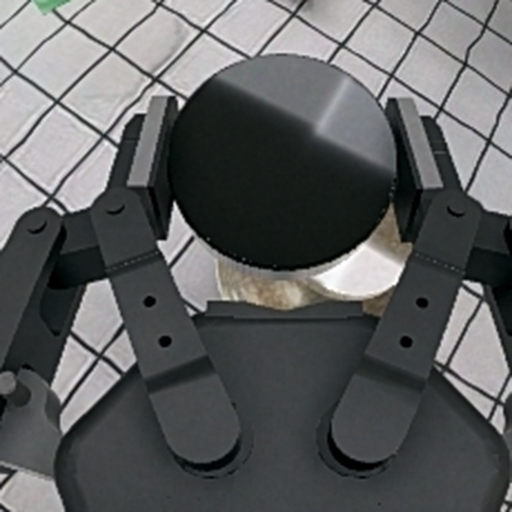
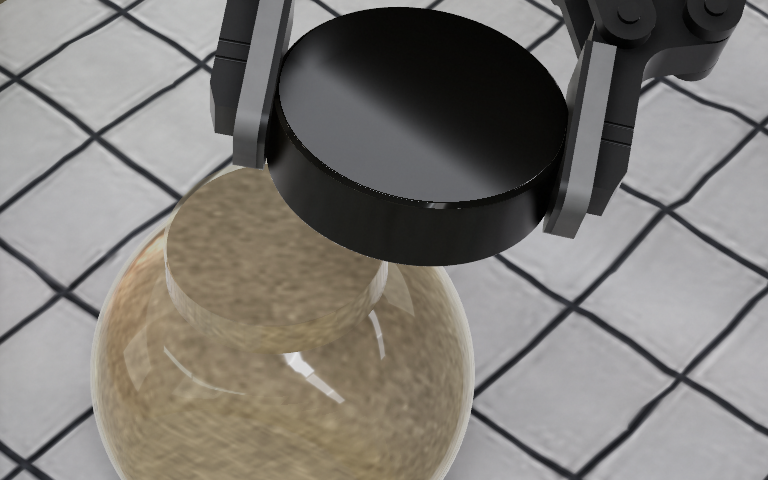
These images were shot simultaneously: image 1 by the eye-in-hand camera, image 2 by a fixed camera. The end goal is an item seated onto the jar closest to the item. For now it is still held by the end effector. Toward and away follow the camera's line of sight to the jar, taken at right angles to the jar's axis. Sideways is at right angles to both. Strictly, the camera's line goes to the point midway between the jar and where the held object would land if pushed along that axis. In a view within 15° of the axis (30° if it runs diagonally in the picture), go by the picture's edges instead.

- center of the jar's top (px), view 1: [354, 224]
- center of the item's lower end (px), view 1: [282, 174]
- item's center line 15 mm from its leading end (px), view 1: [283, 155]
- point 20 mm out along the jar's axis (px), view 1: [371, 205]
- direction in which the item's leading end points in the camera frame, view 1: [0.00, 0.37, 0.93]
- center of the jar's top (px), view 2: [275, 238]
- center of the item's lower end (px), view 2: [410, 161]
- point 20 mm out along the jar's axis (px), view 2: [271, 179]
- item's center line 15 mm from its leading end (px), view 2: [421, 109]
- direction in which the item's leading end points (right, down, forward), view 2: [-0.14, 0.69, 0.71]
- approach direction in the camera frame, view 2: [0.00, 0.66, 0.75]
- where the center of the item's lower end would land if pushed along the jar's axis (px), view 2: [409, 263]
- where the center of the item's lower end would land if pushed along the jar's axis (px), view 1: [267, 213]
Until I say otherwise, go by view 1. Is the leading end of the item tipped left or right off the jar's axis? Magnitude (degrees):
right, 4.1 degrees
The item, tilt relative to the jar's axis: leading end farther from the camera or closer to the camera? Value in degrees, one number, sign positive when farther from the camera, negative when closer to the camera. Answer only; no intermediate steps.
7.1
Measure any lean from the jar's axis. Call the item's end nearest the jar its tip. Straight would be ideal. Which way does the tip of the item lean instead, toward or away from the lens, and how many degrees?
Away from the lens, 7.1°
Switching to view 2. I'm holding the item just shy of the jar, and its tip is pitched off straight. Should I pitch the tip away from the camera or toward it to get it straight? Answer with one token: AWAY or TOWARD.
AWAY
